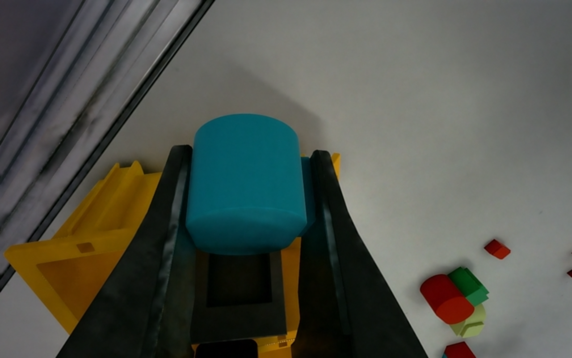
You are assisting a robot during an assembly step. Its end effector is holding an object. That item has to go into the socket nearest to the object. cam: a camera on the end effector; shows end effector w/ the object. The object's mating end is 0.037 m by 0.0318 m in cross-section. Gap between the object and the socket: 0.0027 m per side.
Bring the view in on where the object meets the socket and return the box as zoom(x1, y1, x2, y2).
zoom(110, 68, 400, 358)
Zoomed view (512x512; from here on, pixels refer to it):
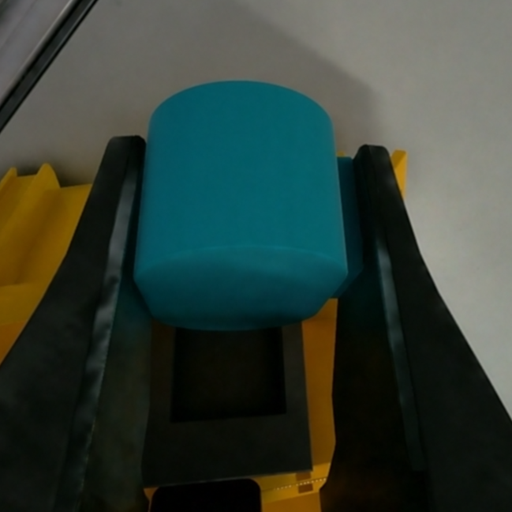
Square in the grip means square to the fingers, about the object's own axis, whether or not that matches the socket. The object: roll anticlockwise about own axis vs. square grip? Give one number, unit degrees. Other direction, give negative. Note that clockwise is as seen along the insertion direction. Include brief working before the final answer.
Across its leading end, its midline runs from (208, 273) to (262, 272)
Square in the fingers, that would run from (208, 272) to (262, 273)
So it's rolled about 1° anticlockwise
=> 1
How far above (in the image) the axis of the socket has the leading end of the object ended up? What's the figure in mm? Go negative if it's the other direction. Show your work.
Leading end at (235, 272), socket at (229, 365)
Gap along the axis ≈ 66.0 mm
Pushed straight in, it lands at (227, 330)
Its miss has a component of 34.6 px toward the top of the picture
Scale that way ≈ 2.64 px/mm
Offset = 34.6 / 2.64 = 13.1 mm
=> 13.1
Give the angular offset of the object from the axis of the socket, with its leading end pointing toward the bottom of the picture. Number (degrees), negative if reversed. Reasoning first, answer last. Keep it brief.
Leading end at (235, 272)
50 mm back along its center line: (244, 193)
If it were straight, that would be at (248, 183)
The difference has a component of 10.3 px toward the bottom of the picture
At about 4.55 px/mm, that's 10.3 / 4.55 = 2.3 mm
Its back end leans asin(2.3 / 50) = 3° that way, so its leading end points toward the top of the picture
=> -3
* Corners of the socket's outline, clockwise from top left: (174, 318), (281, 314), (286, 413), (169, 422)
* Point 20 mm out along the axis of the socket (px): (231, 354)
